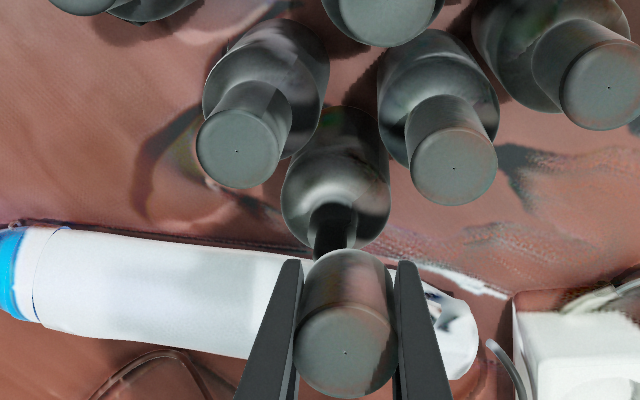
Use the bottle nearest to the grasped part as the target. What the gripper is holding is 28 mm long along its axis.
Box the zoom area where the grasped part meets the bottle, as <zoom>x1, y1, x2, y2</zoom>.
<zoom>250, 130, 520, 400</zoom>
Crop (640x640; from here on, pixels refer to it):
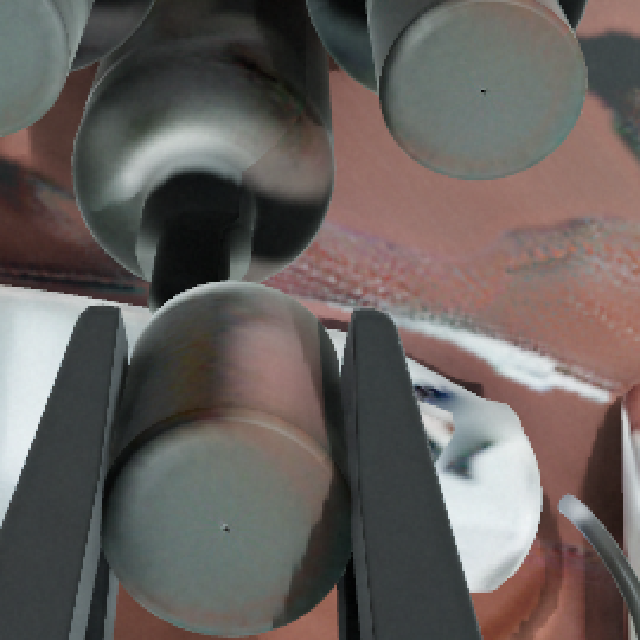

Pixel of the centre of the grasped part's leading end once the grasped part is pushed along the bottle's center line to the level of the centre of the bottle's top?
(240, 268)

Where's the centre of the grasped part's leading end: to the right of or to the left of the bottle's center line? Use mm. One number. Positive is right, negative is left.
+6

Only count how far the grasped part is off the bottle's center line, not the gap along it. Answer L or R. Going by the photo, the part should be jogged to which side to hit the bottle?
L

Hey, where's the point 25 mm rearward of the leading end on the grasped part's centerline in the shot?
(226, 507)

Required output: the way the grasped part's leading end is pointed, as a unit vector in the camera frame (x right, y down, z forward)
[0.07, -0.29, 0.95]

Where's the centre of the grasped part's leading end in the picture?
(234, 376)

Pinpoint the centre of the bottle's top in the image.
(187, 302)

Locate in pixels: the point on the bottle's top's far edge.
(184, 336)

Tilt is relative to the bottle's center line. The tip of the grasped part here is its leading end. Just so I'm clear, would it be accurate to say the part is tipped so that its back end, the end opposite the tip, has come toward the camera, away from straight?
Yes

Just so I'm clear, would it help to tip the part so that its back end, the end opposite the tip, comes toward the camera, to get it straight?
No

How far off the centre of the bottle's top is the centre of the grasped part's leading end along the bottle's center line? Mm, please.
21 mm

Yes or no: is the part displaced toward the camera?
Yes

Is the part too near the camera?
Yes
